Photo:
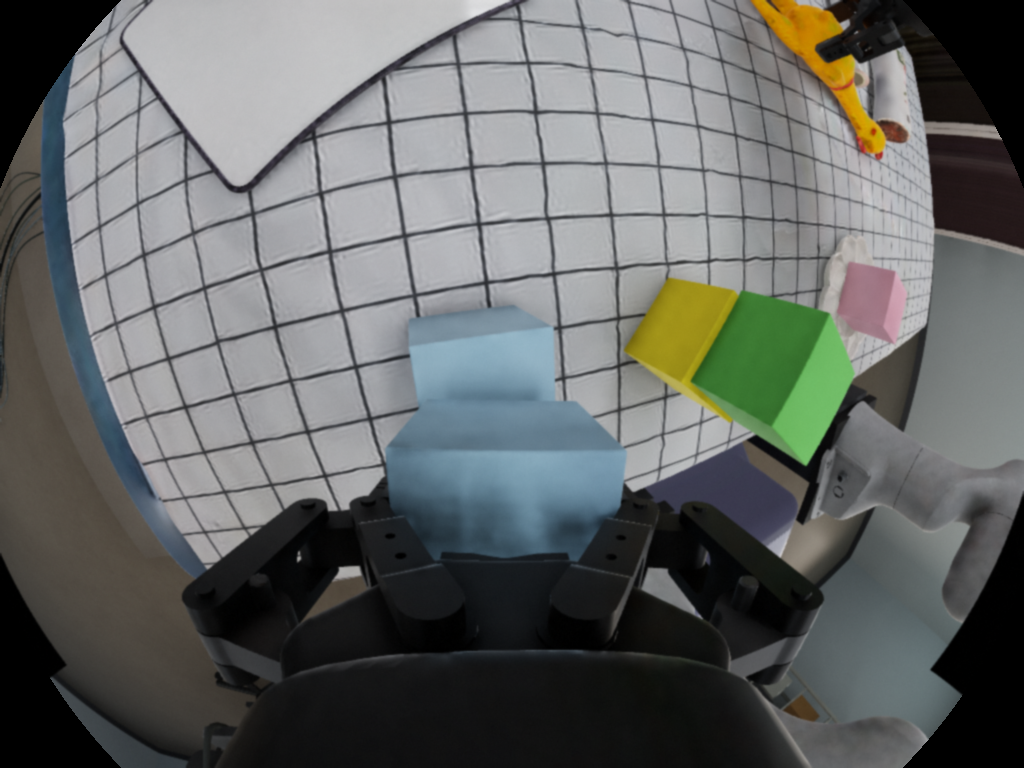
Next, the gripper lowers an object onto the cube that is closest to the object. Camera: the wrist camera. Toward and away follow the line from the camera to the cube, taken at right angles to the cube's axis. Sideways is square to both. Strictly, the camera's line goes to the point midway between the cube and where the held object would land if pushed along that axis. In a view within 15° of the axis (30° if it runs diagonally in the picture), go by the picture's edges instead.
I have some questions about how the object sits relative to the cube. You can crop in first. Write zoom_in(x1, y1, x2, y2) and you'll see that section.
zoom_in(210, 220, 670, 680)
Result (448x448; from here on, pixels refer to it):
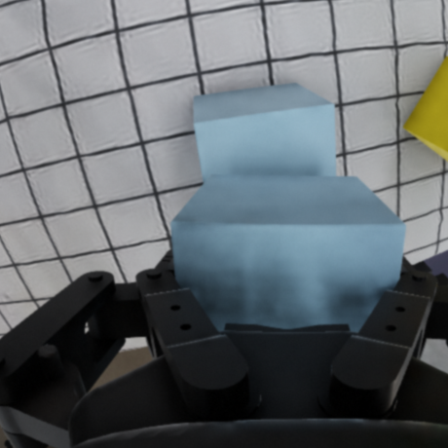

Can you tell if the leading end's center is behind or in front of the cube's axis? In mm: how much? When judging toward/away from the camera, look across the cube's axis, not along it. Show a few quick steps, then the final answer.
Leading end at (283, 245), cube at (272, 179)
Gap along the axis ≈ 23.3 mm
Pushed straight on, it lands at (273, 221)
Its miss has a component of 38.8 px away from the viewer
Scale that way ≈ 1.65 px/mm
Offset = 38.8 / 1.65 = 23.5 mm
=> Behind, 23.5 mm

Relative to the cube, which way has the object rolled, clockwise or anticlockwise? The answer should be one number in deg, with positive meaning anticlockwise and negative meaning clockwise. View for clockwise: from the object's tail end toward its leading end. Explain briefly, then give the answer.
Across its leading end, its midline runs from (212, 243) to (353, 244)
Matched to the cube, that would run from (213, 251) to (353, 236)
So it's rolled about 7° clockwise
=> -7

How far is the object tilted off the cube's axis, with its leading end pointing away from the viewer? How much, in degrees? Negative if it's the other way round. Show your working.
Leading end at (283, 245)
50 mm back along its center line: (285, 296)
If it were straight, that would be at (314, 314)
The difference has a component of 24.1 px toward the viewer
At about 1.84 px/mm, that's 24.1 / 1.84 = 13.1 mm
Its tail end leans asin(13.1 / 50) = 15° that way, so its leading end points away from the viewer
=> 15

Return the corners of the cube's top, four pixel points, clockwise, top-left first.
(192, 123), (335, 103), (338, 223), (215, 248)

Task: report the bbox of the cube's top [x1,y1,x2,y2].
[192, 103, 338, 248]

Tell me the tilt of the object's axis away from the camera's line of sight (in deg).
23°

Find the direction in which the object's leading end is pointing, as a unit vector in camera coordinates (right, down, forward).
[-0.04, -0.16, 0.99]

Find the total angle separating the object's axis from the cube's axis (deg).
17°
